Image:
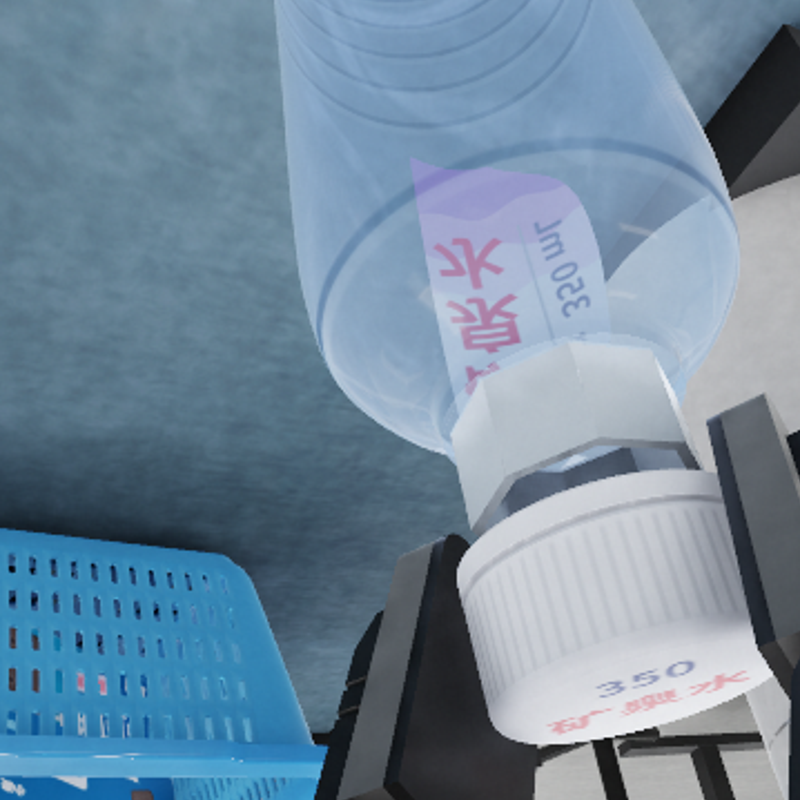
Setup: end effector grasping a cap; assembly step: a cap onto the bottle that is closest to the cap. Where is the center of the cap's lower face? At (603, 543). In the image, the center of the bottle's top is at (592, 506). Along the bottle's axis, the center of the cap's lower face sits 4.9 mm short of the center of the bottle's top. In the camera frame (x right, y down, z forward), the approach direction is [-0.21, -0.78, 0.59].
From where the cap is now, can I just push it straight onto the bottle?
Not yet. Tilt the cap's back end 5° closer to the camera, pivoting on its leading end. Then slide it straight on.
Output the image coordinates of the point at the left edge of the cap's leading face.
(459, 586)
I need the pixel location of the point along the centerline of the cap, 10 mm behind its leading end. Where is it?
(629, 629)
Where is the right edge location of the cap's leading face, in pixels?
(748, 500)
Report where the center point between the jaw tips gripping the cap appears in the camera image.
(618, 568)
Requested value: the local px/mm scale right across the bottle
8.9
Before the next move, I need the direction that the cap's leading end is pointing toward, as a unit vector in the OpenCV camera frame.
[-0.23, -0.82, 0.52]
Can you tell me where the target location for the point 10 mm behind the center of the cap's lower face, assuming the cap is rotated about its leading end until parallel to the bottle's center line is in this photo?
(628, 627)
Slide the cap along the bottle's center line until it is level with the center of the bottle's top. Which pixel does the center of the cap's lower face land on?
(591, 506)
